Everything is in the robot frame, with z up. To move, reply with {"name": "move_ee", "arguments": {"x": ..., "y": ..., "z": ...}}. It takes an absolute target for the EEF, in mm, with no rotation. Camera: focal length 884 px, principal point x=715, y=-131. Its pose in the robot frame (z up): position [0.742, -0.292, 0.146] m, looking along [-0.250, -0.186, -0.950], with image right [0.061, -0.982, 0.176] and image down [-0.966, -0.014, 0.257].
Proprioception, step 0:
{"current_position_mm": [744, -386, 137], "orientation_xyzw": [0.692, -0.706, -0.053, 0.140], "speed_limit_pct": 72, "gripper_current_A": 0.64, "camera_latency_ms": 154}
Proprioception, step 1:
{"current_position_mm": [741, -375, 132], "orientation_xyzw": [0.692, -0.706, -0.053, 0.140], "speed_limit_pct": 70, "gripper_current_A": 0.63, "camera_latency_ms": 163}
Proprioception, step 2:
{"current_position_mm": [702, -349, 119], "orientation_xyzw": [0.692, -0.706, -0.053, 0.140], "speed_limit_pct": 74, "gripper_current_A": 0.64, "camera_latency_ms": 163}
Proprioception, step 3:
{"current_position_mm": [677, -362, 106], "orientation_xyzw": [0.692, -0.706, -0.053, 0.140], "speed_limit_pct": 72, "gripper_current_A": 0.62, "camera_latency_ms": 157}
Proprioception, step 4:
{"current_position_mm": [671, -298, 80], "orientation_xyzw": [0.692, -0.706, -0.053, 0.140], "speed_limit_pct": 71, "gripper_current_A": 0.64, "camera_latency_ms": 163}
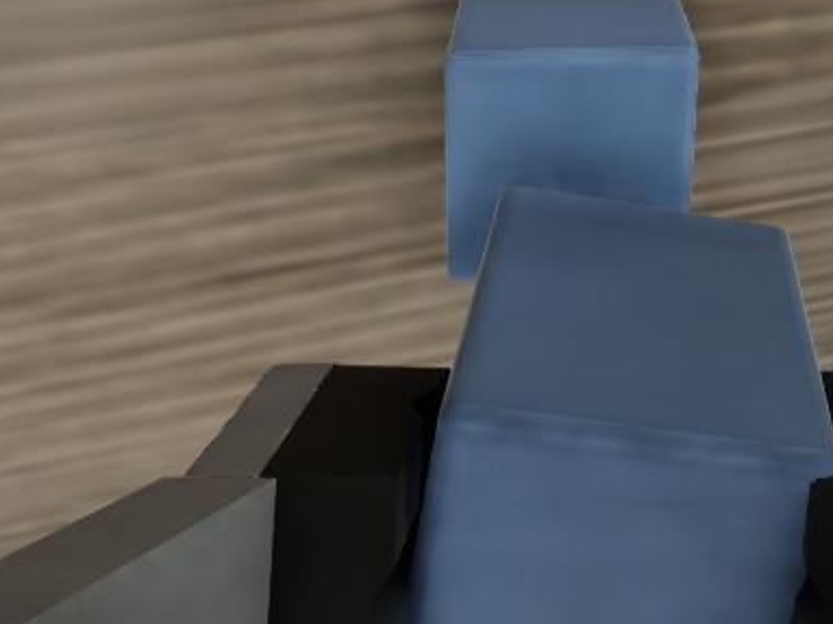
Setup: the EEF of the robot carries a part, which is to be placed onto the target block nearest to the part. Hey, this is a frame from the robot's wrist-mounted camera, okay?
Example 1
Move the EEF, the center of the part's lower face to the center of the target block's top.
{"name": "move_ee", "arguments": {"x": 679, "y": -293, "z": 67}}
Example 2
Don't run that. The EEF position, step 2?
[702, -349, 119]
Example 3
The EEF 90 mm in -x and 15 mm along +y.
{"name": "move_ee", "arguments": {"x": 581, "y": -283, "z": 80}}
